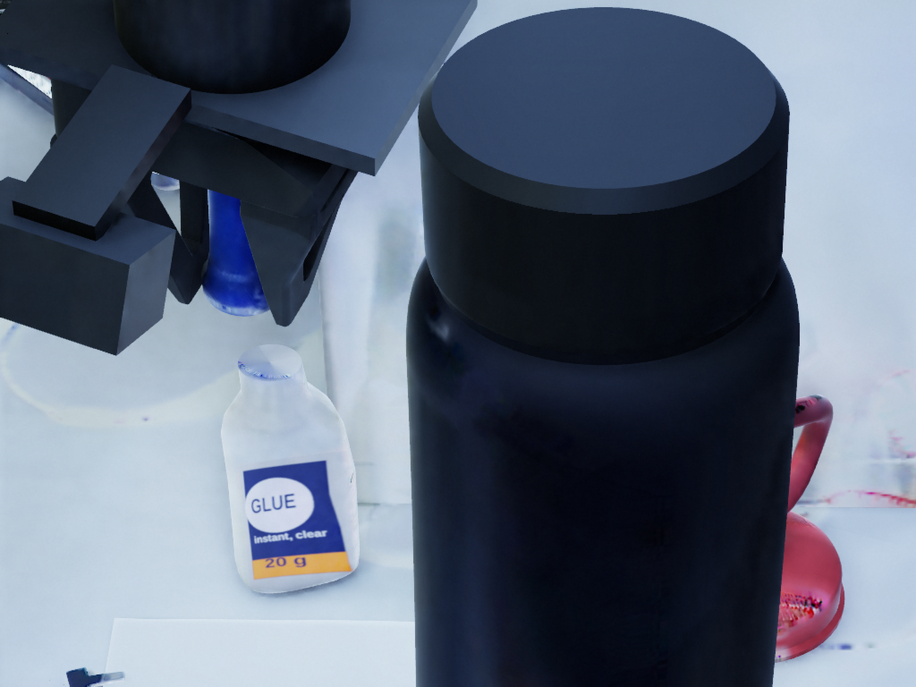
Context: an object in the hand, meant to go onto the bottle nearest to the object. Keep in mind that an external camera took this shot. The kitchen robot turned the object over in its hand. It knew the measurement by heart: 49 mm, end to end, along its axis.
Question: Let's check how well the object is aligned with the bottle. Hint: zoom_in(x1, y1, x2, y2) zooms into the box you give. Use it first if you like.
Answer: zoom_in(10, 90, 370, 450)
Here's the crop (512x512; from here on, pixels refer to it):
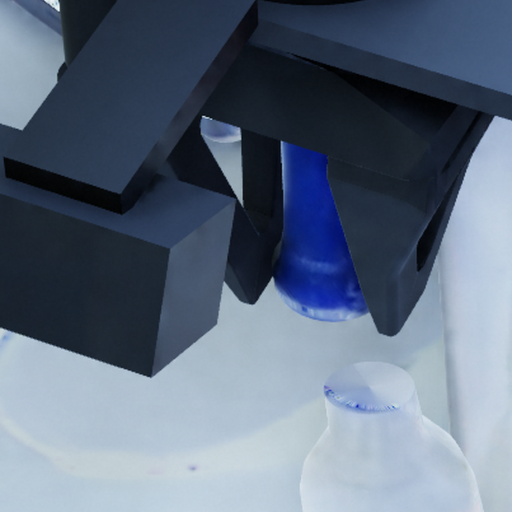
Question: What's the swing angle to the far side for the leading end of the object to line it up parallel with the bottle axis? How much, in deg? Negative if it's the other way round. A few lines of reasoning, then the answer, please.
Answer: Leading end at (332, 281)
30 mm back along its center line: (317, 169)
If it were straight, that would be at (321, 150)
The difference has a component of 16.4 px to the near side
At about 2.99 px/mm, that's 16.4 / 2.99 = 5.5 mm
Its top leans asin(5.5 / 30) = 11° that way, so its leading end points to the far side
Answer: -11
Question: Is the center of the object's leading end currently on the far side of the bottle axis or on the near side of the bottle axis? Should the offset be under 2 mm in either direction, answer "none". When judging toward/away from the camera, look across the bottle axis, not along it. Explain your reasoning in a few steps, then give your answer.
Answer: Leading end at (332, 281), bottle at (369, 387)
Gap along the axis ≈ 20.2 mm
Pushed straight on, it lands at (340, 366)
Its miss has a component of 23.3 px to the far side
Scale that way ≈ 3.11 px/mm
Offset = 23.3 / 3.11 = 7.5 mm
Answer: Far side
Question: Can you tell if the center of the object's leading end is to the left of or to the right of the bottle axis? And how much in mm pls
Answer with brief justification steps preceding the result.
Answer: Leading end at (332, 281), bottle at (369, 387)
Gap along the axis ≈ 20.2 mm
Pushed straight on, it lands at (340, 366)
Its miss has a component of 27.3 px left
Scale that way ≈ 5.19 px/mm
Offset = 27.3 / 5.19 = 5.3 mm
Answer: Left, 5.3 mm
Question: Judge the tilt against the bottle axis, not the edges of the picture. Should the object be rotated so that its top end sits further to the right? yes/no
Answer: yes
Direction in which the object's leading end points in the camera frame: [0.03, 0.67, 0.74]
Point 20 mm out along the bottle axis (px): (362, 303)
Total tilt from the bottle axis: 11°
